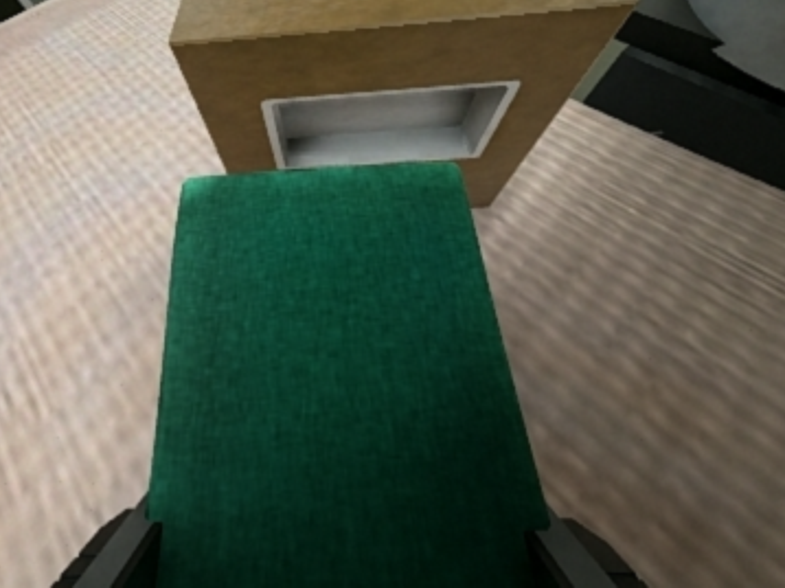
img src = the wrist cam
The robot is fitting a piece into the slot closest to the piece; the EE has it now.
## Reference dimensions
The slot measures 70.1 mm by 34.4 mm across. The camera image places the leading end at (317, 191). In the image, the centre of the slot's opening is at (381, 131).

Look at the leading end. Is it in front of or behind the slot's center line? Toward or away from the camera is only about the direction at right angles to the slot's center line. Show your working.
Leading end at (317, 191), slot at (381, 131)
Gap along the axis ≈ 28.0 mm
Pushed straight in, it lands at (313, 116)
Its miss has a component of 25.1 px toward the viewer
Scale that way ≈ 2.02 px/mm
Offset = 25.1 / 2.02 = 12.4 mm
Answer: in front
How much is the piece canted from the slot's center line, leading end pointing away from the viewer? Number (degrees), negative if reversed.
-6
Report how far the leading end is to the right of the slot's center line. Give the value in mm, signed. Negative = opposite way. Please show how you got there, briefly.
Leading end at (317, 191), slot at (381, 131)
Gap along the axis ≈ 28.0 mm
Pushed straight in, it lands at (313, 116)
Its miss has a component of 65.1 px to the left
Scale that way ≈ 3.1 px/mm
Offset = 65.1 / 3.1 = 21.0 mm
Answer: -21.0
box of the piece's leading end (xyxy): [182, 155, 455, 218]
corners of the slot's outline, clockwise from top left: (270, 103), (509, 84), (473, 155), (284, 167)
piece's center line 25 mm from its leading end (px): (323, 286)
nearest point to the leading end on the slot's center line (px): (395, 205)
